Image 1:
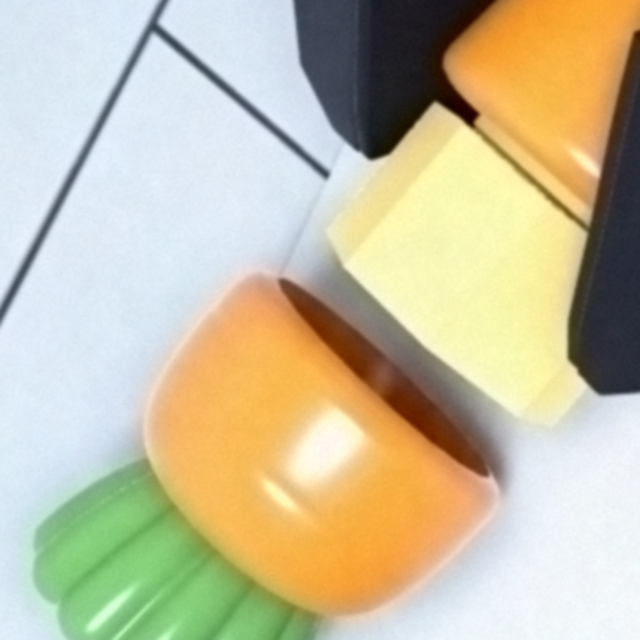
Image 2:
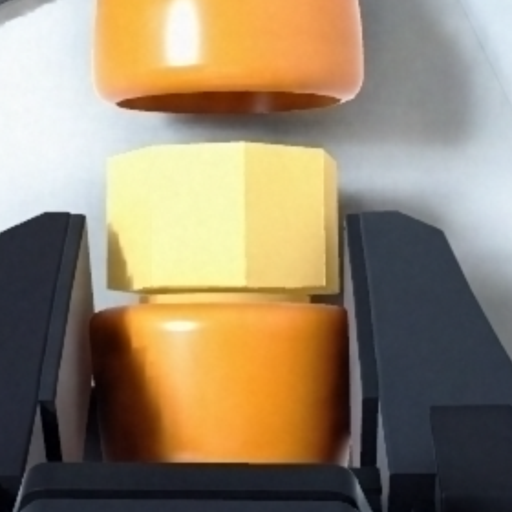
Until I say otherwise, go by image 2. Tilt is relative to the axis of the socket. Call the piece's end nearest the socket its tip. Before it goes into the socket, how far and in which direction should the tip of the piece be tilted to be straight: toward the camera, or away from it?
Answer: 5° toward the camera
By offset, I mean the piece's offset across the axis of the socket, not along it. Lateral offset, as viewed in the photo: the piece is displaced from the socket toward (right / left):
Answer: Left
